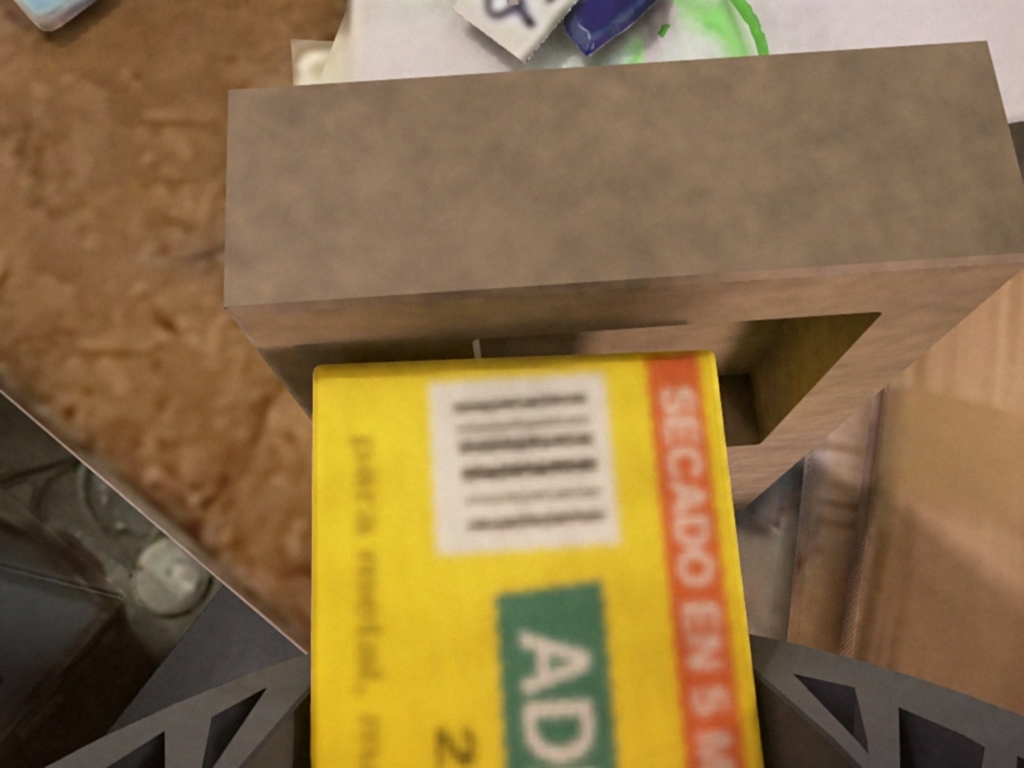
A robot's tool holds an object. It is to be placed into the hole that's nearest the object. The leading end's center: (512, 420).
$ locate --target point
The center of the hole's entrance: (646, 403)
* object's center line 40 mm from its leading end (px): (536, 749)
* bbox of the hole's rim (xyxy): [471, 311, 884, 463]
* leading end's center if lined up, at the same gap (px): (647, 418)
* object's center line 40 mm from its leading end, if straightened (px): (535, 749)
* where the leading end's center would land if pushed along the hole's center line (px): (511, 405)
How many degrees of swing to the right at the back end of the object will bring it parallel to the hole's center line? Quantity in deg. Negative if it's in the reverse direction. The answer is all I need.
0
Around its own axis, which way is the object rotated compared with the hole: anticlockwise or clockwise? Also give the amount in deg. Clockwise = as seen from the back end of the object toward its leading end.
clockwise, 1°
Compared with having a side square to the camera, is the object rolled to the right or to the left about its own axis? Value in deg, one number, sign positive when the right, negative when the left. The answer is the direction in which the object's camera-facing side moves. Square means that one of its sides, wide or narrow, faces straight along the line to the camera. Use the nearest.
+1
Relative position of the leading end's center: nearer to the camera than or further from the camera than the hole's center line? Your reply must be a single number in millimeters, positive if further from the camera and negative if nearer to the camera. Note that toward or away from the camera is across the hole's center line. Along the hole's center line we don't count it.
-4.8
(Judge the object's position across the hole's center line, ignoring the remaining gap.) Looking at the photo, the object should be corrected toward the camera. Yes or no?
No
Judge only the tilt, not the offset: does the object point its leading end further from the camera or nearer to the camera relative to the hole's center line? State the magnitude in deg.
0°
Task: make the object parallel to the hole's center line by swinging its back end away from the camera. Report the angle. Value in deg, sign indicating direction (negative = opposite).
0
